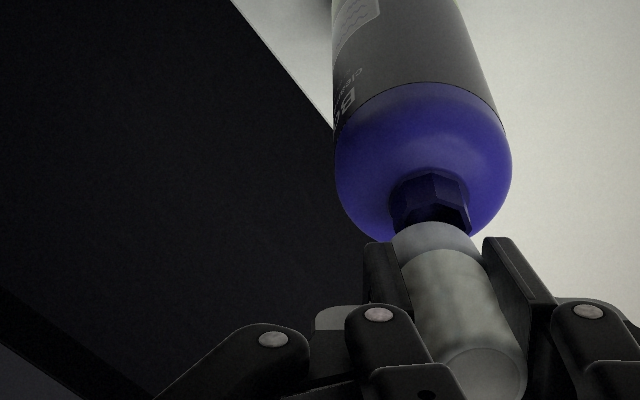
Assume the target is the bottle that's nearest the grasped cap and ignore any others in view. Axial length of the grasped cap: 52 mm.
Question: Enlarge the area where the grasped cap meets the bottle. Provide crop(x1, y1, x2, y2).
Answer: crop(250, 60, 590, 400)
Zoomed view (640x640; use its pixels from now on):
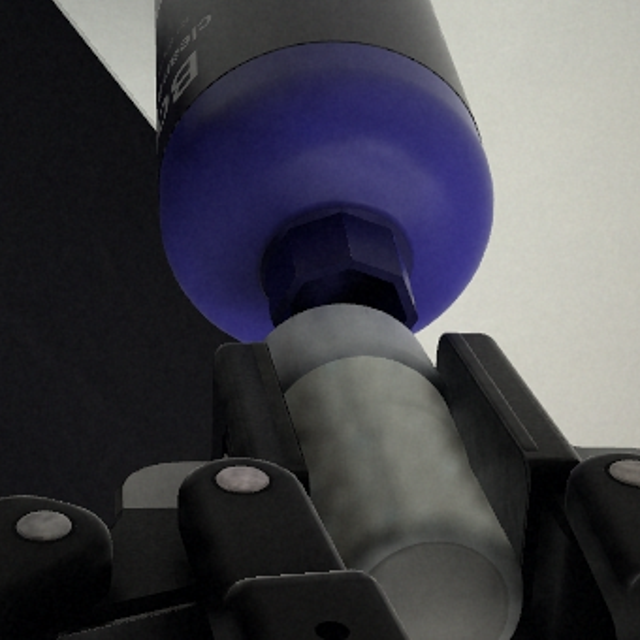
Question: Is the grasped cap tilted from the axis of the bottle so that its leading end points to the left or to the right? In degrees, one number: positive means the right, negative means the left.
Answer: -6
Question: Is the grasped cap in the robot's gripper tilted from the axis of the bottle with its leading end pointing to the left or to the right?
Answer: left
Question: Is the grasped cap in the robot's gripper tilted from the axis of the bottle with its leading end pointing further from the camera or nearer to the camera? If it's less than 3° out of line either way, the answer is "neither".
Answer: further
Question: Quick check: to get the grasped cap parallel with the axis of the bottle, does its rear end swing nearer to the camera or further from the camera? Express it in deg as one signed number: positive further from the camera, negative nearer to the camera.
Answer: 18
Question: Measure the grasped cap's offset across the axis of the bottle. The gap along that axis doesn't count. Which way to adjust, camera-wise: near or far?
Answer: Near.
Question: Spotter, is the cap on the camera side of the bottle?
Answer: No
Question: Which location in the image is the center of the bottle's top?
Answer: (344, 317)
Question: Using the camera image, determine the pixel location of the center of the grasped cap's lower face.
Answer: (336, 392)
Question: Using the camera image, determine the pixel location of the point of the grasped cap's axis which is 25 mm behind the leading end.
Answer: (374, 481)
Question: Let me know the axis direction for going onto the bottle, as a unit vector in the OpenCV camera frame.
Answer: [0.01, -0.60, 0.80]
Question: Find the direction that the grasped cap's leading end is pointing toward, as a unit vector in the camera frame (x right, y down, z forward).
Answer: [-0.03, -0.32, 0.95]
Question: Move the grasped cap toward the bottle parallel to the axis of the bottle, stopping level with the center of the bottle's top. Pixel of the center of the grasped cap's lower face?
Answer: (327, 340)
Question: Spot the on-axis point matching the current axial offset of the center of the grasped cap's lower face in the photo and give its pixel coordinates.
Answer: (353, 369)
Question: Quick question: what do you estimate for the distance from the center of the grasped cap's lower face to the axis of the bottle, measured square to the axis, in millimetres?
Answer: 4.4
